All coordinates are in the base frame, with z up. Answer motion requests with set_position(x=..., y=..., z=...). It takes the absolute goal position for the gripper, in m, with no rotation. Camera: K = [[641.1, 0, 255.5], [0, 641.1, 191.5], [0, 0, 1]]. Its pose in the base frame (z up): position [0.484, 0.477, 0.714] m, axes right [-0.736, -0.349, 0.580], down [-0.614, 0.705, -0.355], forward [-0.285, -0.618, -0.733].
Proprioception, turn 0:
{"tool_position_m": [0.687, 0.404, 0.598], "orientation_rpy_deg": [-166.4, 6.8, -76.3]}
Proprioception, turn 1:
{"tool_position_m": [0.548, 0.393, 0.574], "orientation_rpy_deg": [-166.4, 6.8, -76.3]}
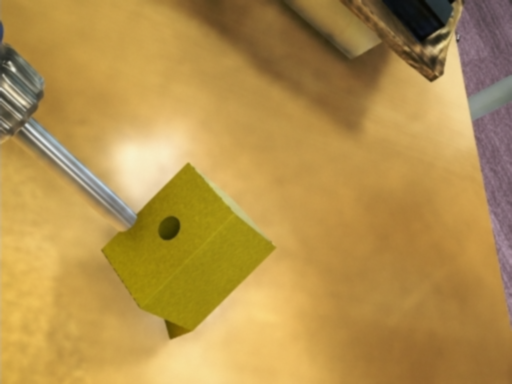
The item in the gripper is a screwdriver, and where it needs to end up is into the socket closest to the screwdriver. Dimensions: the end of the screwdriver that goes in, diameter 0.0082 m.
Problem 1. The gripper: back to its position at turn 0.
set_position(x=0.687, y=0.404, z=0.598)
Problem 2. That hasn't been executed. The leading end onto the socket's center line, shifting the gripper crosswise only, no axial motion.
set_position(x=0.552, y=0.387, z=0.573)
